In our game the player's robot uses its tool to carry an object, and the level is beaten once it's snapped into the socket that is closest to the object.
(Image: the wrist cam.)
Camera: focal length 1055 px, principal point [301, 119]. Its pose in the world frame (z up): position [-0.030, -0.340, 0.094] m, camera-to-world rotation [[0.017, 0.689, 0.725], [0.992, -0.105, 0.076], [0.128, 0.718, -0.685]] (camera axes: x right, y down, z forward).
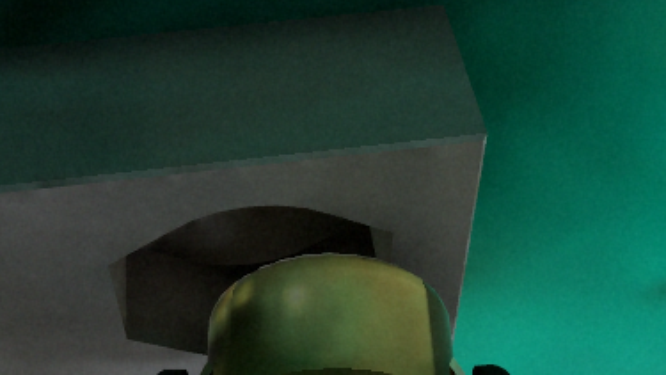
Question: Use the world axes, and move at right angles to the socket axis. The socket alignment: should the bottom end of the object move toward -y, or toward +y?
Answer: -y
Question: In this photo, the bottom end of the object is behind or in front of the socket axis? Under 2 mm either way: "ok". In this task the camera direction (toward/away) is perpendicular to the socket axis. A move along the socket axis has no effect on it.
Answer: Behind
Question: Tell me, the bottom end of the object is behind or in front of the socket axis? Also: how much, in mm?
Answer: 3.3 mm behind
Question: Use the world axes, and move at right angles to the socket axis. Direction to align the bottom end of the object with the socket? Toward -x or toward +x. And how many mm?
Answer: 2.9 mm -x
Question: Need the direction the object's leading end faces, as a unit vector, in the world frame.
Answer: [-0.03, 0.12, -0.99]
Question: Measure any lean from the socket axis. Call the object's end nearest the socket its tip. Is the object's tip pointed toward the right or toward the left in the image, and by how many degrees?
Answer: Toward the right, 7°
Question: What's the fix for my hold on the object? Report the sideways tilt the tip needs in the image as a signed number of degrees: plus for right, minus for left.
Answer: -7°
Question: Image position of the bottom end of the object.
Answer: [328, 309]
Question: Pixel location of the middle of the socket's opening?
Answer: [255, 287]
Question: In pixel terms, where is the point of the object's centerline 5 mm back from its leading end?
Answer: [329, 349]
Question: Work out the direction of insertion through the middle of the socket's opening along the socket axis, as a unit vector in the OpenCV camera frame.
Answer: [-0.13, -0.72, 0.68]
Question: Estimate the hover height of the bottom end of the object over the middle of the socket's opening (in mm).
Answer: 2.1
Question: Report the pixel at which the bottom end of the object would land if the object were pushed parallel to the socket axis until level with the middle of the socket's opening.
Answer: [325, 294]
